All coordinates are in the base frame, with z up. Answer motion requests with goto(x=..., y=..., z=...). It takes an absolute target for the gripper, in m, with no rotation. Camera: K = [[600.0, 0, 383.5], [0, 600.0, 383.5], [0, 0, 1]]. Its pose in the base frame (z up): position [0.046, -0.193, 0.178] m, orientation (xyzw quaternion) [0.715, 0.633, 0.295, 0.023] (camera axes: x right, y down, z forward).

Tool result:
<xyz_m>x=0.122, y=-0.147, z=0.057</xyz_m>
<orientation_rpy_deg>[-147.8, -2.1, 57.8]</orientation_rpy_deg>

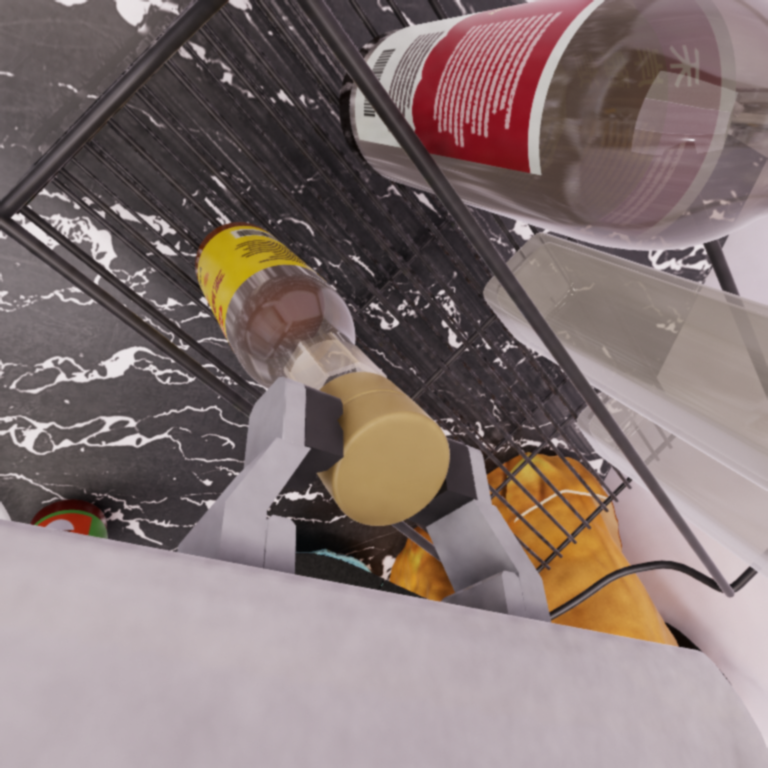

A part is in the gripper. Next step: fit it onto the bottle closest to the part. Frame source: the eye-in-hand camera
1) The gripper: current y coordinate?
-0.147
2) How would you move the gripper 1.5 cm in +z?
goto(x=0.122, y=-0.147, z=0.072)
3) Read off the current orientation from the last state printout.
[-147.8, -2.1, 57.8]
